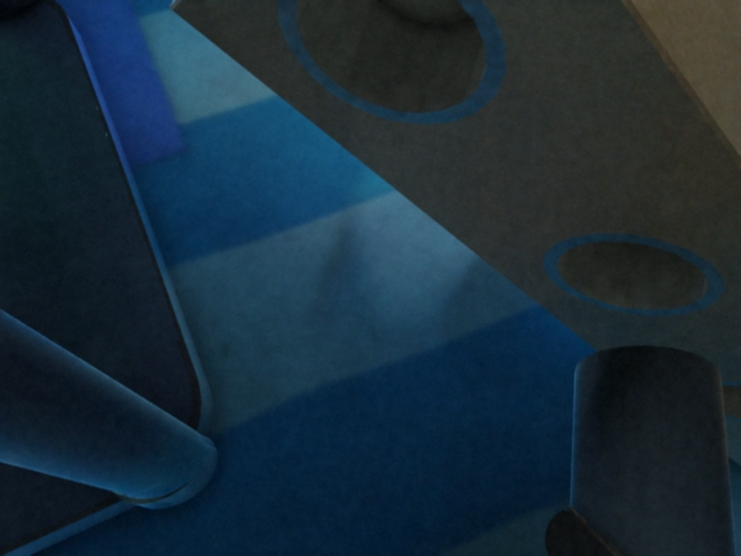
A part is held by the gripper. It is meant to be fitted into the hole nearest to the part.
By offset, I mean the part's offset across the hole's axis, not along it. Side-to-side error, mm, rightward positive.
6.3 mm
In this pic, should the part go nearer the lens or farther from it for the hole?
Nearer
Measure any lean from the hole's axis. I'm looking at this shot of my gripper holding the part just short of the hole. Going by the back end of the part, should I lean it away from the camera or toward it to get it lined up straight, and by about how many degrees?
Away from the camera, 6°
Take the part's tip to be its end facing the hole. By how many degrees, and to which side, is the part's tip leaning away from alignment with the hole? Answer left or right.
9 degrees, left
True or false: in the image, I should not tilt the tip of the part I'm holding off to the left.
True
